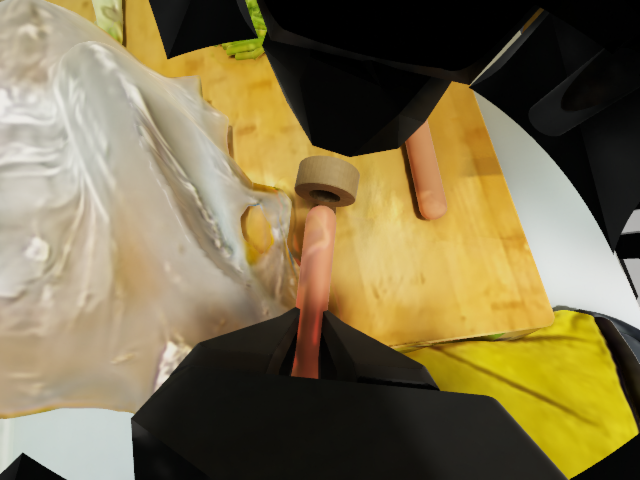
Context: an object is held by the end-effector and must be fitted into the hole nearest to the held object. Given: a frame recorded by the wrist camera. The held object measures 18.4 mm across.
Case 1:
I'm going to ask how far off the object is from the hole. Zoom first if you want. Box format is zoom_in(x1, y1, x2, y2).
zoom_in(240, 150, 440, 350)
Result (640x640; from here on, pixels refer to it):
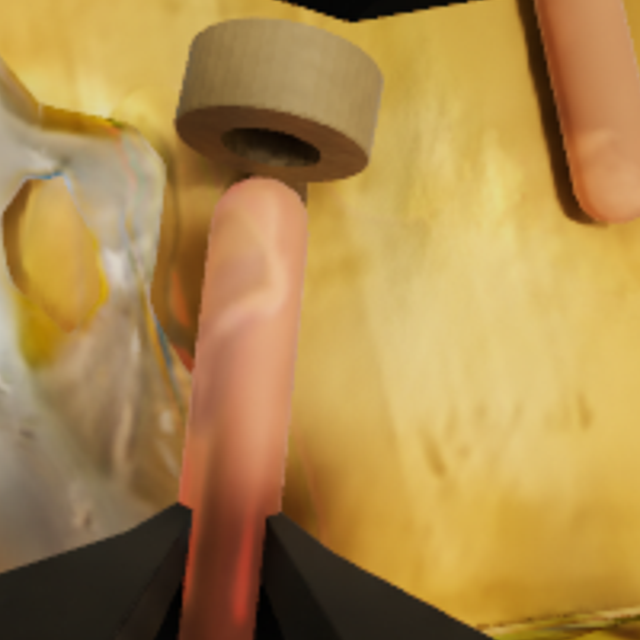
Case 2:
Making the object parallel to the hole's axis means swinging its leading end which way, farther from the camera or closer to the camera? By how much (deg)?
1° farther
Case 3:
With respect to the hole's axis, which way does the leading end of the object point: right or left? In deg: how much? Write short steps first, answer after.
Leading end at [265, 178]
50 mm back along its center line: [236, 442]
If it were straight, that would be at [214, 439]
The difference has a component of 22.4 px right
At about 5.45 px/mm, that's 22.4 / 5.45 = 4.1 mm
Its tail end leans asin(4.1 / 50) = 5° that way, so its leading end points left
=> 5° left
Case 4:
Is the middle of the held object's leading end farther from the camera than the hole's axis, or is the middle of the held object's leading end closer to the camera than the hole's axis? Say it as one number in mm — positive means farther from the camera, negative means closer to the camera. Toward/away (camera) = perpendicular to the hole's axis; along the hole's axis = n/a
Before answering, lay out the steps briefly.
Leading end at [265, 178], hole at [270, 148]
Gap along the axis ≈ 6.9 mm
Pushed straight in, it lands at [272, 144]
Its miss has a component of 5.1 px closer to the camera
Scale that way ≈ 1.76 px/mm
Offset = 5.1 / 1.76 = 2.9 mm
=> -2.9
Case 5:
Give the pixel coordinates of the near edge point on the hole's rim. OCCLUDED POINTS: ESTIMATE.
[274, 130]
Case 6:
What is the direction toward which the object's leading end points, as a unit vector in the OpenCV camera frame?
[0.11, -0.99, 0.10]
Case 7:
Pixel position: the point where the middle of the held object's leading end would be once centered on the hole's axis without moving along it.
[264, 182]
